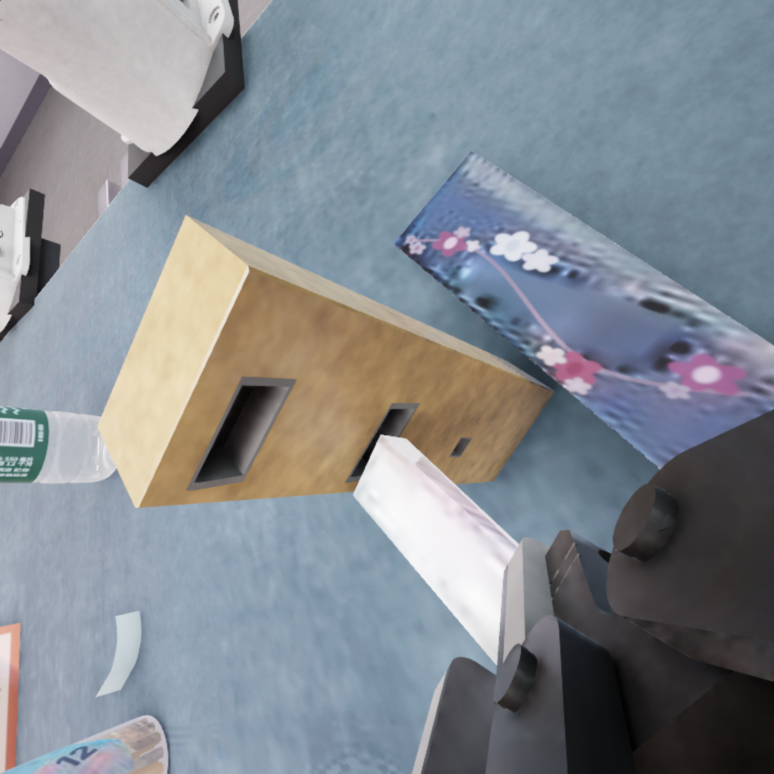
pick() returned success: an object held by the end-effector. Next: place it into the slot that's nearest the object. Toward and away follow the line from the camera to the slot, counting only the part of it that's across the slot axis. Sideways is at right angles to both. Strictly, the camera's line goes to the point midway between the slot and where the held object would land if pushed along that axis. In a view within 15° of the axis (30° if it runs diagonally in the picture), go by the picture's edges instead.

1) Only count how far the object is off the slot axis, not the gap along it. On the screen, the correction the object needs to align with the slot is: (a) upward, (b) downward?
(a) upward

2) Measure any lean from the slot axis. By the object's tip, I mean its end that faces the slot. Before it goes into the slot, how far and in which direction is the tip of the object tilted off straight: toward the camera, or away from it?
15.9° away from the camera
